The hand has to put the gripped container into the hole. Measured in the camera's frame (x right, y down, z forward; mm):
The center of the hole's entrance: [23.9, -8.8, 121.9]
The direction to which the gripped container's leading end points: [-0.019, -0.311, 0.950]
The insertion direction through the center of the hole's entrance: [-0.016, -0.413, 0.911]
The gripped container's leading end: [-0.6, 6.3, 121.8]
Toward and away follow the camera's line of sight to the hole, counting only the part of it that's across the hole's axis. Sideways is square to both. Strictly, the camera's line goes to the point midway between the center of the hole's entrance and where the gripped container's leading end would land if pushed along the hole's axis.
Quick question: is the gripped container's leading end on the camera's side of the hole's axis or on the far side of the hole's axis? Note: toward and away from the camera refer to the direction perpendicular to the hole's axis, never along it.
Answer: far side

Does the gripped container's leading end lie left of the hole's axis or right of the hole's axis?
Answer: left

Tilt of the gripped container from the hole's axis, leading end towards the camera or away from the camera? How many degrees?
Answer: 6° away
